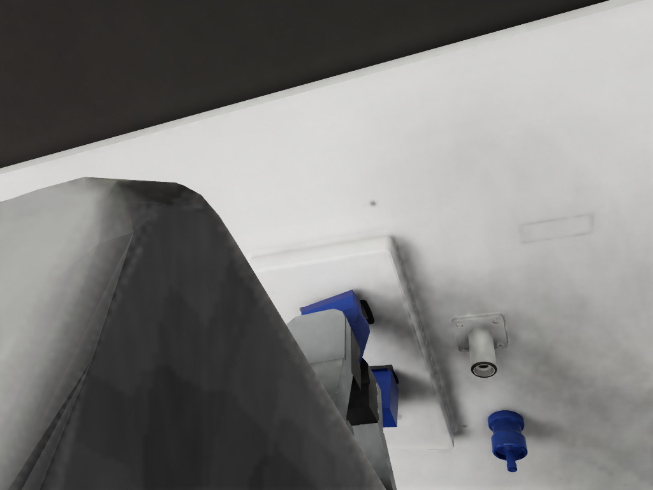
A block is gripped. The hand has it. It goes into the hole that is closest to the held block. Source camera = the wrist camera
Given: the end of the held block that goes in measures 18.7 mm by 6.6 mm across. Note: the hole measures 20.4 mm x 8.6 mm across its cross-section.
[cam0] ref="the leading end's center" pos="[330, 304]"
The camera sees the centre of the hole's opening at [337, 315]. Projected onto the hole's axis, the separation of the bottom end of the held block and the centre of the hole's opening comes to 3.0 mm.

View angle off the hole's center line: 49°
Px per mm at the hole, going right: 2.9
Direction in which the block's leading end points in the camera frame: [-0.04, -0.65, 0.76]
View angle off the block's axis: 47°
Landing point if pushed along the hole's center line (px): [332, 298]
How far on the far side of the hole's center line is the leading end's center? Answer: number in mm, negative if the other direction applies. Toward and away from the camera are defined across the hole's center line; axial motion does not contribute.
-8.0
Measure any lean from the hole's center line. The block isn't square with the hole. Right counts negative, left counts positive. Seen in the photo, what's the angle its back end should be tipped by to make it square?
11°
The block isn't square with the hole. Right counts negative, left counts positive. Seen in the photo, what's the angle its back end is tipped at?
-11°
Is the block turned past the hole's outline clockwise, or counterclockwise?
counterclockwise
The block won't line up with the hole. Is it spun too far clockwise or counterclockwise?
It's spun 7° too far counterclockwise.
